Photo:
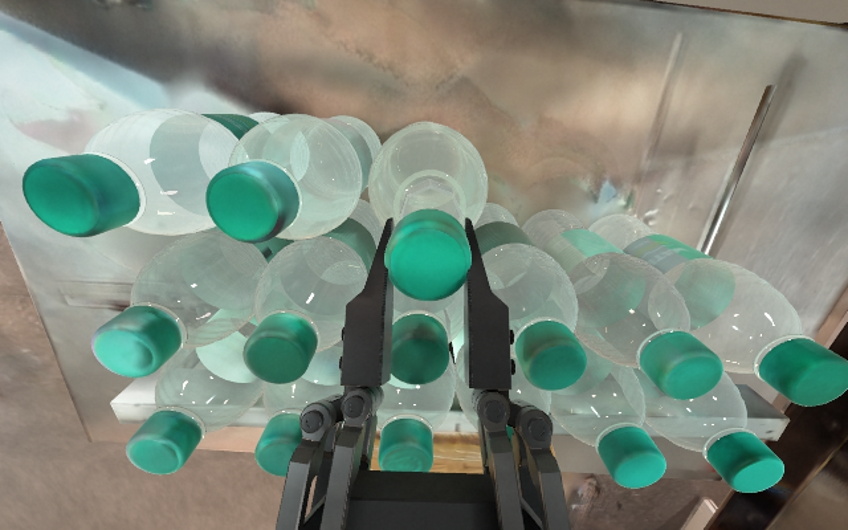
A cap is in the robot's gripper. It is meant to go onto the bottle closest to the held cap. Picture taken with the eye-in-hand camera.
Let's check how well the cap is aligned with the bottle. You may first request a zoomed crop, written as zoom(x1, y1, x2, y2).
zoom(320, 170, 480, 330)
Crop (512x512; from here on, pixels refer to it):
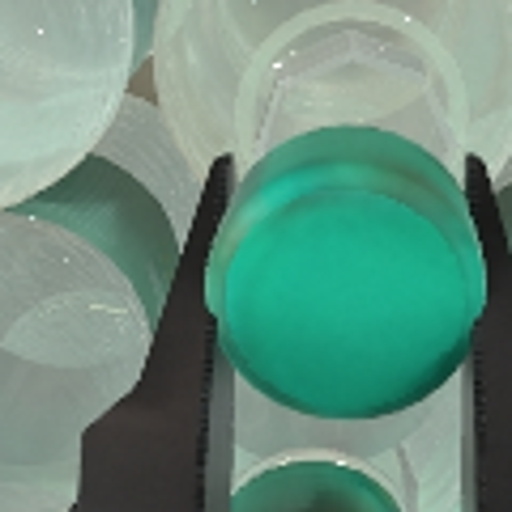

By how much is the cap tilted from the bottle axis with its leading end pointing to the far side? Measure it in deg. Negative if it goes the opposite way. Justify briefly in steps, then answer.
If it were straight, the cap would be seen about 20° from end-on
It's seen about 20° from end-on
Its rear end leans 20 - 20 = 0°
So: 0

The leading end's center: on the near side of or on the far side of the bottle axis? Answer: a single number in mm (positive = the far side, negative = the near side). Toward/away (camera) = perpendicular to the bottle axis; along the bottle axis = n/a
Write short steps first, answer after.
Leading end at (349, 248), bottle at (355, 152)
Gap along the axis ≈ 7.0 mm
Pushed straight on, it lands at (347, 229)
Its miss has a component of 75.8 px to the far side
Scale that way ≈ 7.6 px/mm
Offset = 75.8 / 7.6 = 10.0 mm
So: 10.0
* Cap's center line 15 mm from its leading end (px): (345, 294)
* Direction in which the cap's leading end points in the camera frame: [0.04, -0.39, 0.92]
